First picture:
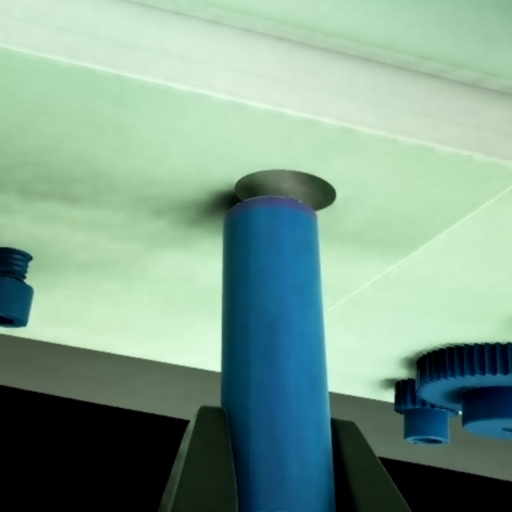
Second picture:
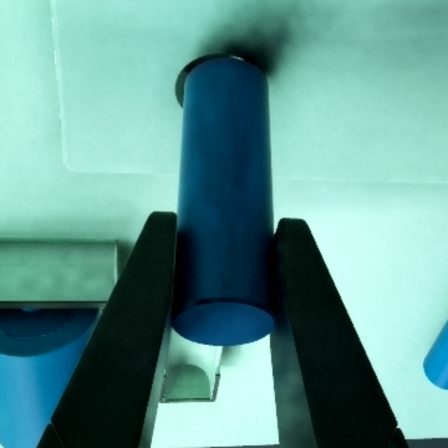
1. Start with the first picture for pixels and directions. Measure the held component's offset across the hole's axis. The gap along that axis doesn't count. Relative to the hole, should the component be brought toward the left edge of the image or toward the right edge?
It should be brought toward the right edge.
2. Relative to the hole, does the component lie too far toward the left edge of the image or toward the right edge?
It lies too far toward the left edge.
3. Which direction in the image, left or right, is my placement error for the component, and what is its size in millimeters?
Left, 2.1 mm
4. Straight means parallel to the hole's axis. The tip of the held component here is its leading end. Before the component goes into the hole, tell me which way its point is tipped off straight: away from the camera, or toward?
Away
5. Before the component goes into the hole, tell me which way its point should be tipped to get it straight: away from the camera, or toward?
Toward
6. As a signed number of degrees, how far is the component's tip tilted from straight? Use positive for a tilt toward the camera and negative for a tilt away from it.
-7.0°
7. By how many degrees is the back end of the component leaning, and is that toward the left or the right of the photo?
5.4°, toward the right.
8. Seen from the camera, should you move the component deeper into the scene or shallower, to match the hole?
Shallower
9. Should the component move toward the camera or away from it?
toward
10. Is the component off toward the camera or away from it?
away
